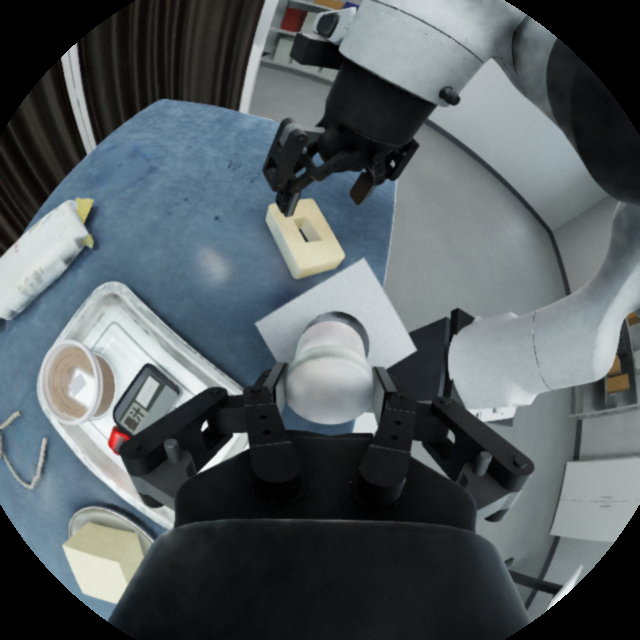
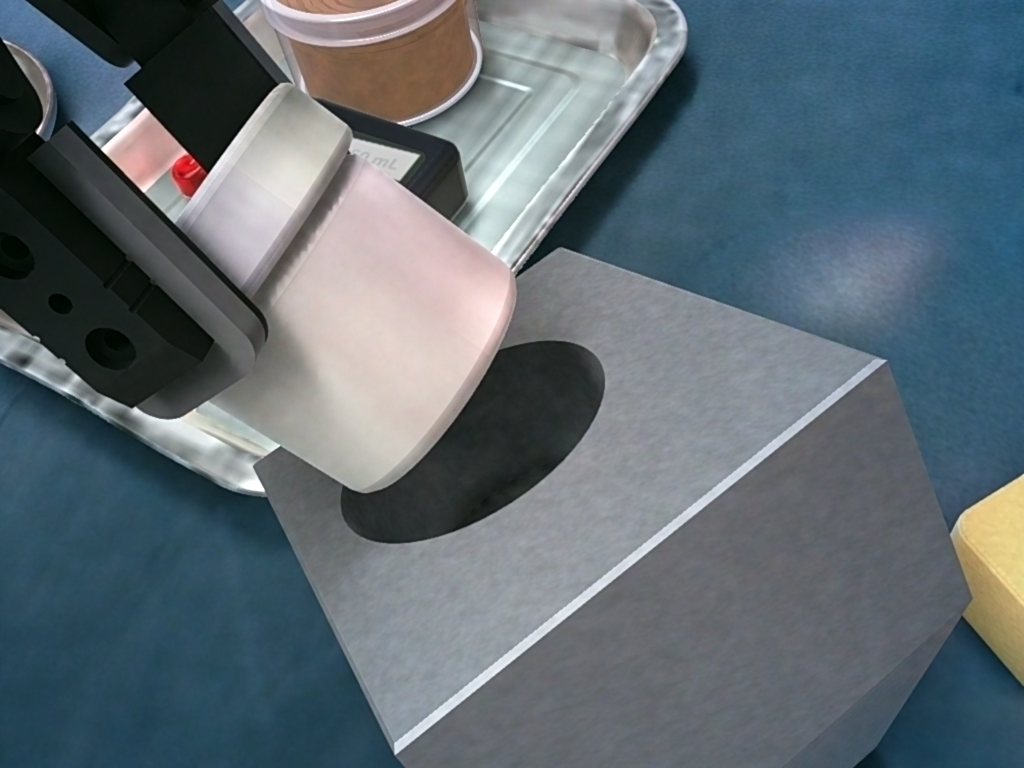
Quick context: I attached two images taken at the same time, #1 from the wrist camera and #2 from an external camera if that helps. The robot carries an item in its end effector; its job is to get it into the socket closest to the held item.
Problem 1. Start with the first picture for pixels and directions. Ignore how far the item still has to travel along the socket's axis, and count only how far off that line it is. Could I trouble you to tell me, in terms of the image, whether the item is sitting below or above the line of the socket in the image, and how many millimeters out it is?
Below, 0.8 mm
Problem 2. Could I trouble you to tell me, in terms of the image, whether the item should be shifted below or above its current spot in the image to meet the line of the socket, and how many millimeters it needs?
Above, 0.8 mm
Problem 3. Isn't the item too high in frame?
No
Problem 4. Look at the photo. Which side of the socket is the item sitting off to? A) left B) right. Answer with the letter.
A
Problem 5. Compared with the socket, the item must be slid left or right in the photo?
Right
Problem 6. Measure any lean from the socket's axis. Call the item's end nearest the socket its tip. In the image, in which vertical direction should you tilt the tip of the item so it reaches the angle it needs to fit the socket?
Down
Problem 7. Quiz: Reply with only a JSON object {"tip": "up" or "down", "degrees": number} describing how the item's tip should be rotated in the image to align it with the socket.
{"tip": "down", "degrees": 24}
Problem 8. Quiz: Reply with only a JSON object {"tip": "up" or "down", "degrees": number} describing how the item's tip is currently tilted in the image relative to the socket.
{"tip": "up", "degrees": 24}
